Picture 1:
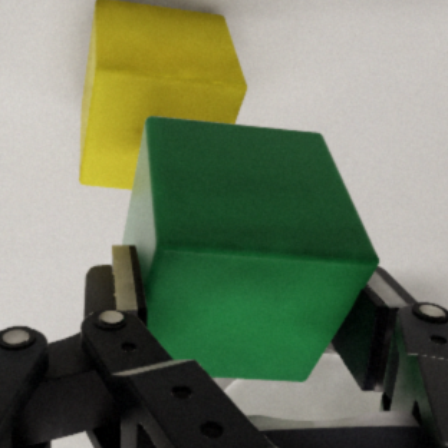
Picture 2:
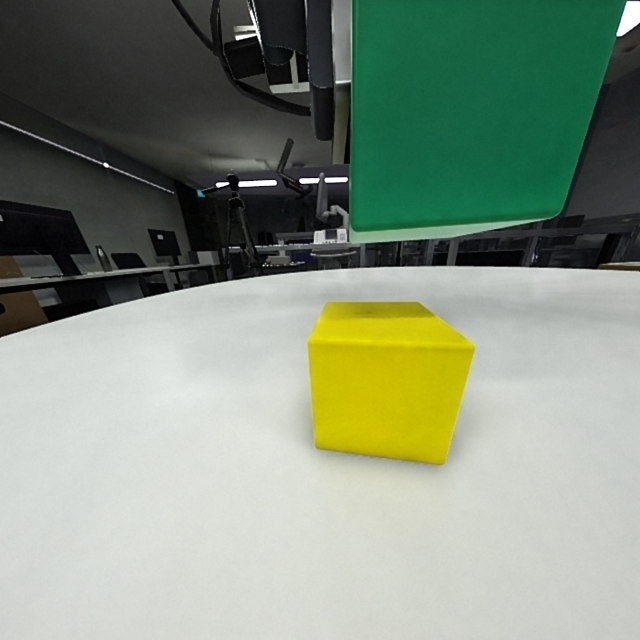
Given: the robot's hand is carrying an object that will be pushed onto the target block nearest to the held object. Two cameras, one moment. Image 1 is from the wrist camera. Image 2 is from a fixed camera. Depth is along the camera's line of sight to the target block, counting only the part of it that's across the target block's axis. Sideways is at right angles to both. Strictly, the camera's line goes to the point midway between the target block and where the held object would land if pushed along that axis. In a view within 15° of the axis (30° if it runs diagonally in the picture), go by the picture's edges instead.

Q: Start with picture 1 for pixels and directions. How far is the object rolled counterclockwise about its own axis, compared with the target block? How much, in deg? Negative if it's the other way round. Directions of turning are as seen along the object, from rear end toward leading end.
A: 1

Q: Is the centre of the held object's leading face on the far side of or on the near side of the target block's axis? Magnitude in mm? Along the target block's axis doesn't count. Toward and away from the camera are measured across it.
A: 0.7 mm to the near side

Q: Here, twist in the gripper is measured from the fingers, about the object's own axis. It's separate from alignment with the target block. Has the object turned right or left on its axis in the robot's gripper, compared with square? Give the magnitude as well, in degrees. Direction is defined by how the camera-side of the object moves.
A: 7° right

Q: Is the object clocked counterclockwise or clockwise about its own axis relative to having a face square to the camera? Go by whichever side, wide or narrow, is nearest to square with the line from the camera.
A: Clockwise

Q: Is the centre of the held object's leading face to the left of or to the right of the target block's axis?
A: Right

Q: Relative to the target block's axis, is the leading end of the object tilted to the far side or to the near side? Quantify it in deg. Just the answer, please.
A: 1° to the far side

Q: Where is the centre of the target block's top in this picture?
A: (158, 140)

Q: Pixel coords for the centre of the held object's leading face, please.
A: (214, 190)

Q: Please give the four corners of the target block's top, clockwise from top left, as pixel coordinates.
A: (95, 67), (250, 86), (209, 199), (78, 187)

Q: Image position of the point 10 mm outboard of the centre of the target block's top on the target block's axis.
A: (160, 158)

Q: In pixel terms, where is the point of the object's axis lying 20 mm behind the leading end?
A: (224, 237)

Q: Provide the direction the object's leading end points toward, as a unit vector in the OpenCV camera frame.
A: [-0.03, -0.69, 0.73]

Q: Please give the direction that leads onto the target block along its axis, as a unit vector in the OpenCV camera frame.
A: [-0.03, -0.70, 0.71]

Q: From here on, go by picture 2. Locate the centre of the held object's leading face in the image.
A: (416, 235)

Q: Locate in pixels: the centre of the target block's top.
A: (376, 315)

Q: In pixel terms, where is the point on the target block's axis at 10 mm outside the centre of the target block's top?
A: (377, 291)

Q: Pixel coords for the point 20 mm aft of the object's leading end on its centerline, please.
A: (422, 172)

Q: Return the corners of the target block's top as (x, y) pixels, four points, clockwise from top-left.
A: (325, 301), (419, 300), (480, 344), (305, 339)

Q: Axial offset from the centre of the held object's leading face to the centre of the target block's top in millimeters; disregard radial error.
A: 30.1 mm

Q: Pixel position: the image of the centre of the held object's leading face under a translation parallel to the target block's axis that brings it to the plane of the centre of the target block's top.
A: (407, 311)

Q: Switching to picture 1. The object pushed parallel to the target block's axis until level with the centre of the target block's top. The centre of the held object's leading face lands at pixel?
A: (201, 130)
